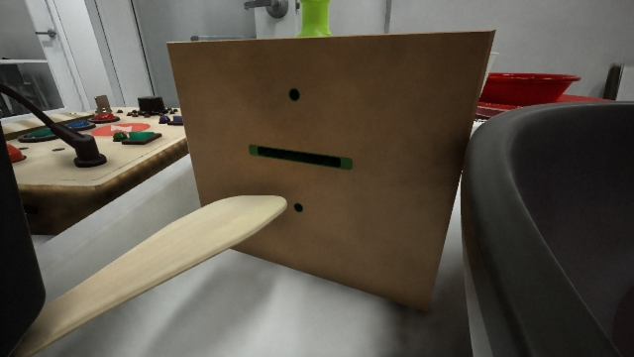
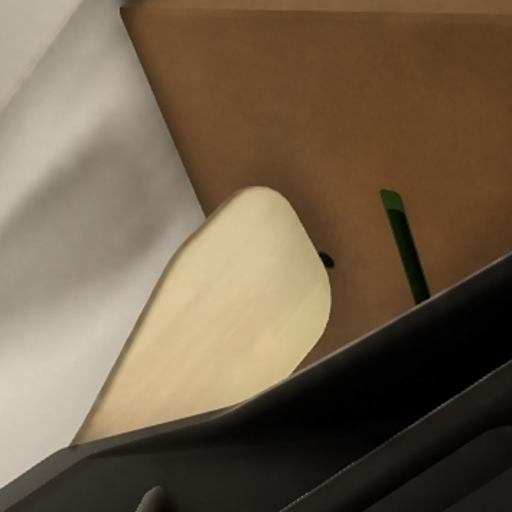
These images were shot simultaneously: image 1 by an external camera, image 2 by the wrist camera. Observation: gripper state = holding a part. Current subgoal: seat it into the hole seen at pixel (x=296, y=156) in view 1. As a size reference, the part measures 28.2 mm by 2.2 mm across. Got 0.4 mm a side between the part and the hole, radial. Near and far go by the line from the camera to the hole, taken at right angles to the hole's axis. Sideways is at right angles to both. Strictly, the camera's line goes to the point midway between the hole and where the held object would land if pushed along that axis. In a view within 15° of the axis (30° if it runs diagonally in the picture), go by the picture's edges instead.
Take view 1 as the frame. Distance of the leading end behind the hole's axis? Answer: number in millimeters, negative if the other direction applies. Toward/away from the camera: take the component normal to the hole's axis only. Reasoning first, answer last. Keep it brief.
View 1: leading end at (260, 198), hole at (296, 156)
View 2: leading end at (305, 236), hole at (418, 284)
Let g be the gap along the axis, d the offset away from view 1's camera, and s the offset downward in view 1
s ≈ 4.0 mm
In view 1 it looks 17.5 mm out along the axis: 0.55 g + 0.83 d - 0.04 s = 17.5
In view 2 it looks 5.9 mm out along the axis: 0.82 g - 0.08 d + 0.56 s = 5.9
Solving: g = 6.1 mm, d = 17.2 mm
So: 17.2
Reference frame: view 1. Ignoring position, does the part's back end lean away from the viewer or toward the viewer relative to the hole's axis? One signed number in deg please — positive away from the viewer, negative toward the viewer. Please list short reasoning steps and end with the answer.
If it were straight, the part would be seen about 45° from end-on
It's seen about 42° from end-on
Its back end leans 45 - 42 = 3° toward the viewer, so its leading end points away from the viewer
So: -3
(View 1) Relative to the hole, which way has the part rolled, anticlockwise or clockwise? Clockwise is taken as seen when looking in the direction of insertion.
Anticlockwise
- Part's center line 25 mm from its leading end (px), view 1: (200, 233)
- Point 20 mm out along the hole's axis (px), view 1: (259, 181)
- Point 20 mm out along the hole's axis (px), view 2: (340, 367)
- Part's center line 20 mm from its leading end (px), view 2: (232, 317)
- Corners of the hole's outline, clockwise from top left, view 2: (386, 207), (403, 210), (447, 356), (431, 350)
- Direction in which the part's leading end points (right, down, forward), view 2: [0.64, -0.58, 0.51]
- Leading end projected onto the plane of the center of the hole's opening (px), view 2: (328, 214)
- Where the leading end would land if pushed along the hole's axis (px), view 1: (270, 190)
